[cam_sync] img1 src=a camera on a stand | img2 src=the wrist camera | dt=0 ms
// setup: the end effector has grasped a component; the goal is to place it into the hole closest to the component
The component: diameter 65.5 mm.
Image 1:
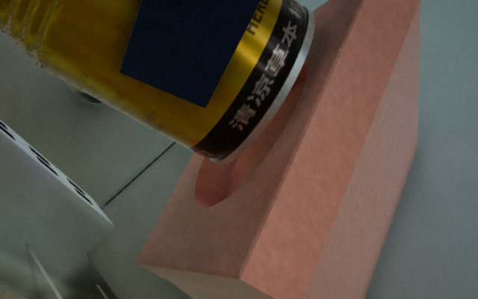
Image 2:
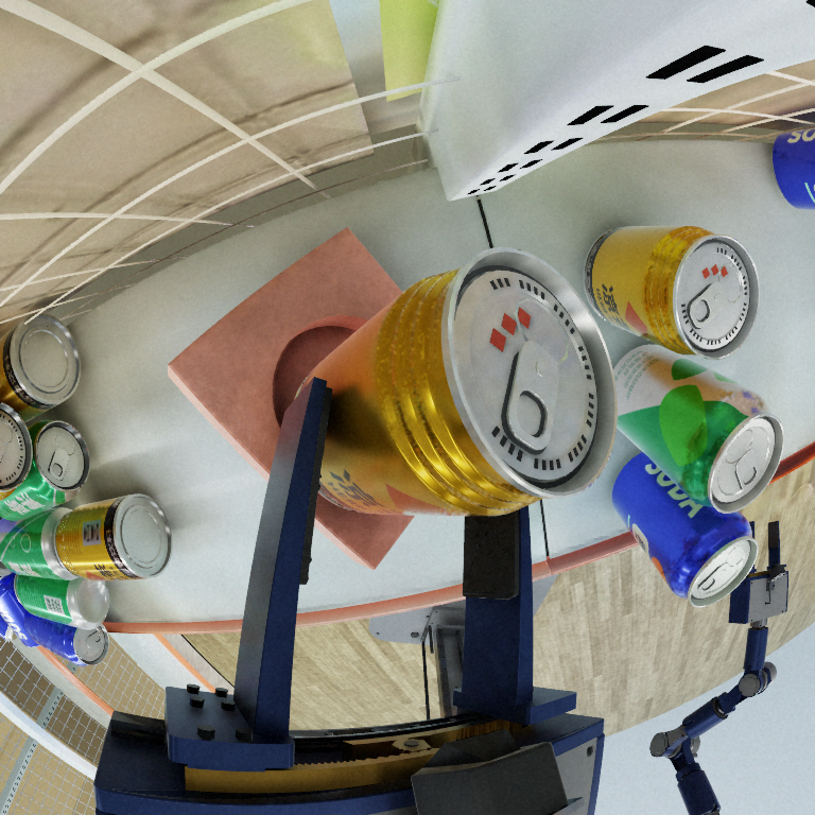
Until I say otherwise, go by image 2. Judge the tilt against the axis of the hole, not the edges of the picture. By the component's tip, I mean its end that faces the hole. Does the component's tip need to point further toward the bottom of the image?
No
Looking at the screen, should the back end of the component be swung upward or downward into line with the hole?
downward
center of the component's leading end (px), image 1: (260, 87)
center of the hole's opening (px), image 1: (246, 128)
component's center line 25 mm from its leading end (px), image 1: (203, 52)
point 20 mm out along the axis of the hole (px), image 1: (203, 98)
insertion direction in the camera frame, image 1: [0.79, 0.53, 0.31]
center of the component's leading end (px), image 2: (368, 430)
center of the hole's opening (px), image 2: (353, 394)
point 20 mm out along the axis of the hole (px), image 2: (376, 386)
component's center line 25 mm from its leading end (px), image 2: (400, 419)
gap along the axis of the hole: 5.0 mm
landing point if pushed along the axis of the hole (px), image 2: (362, 431)
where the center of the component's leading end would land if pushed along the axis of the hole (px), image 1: (271, 95)
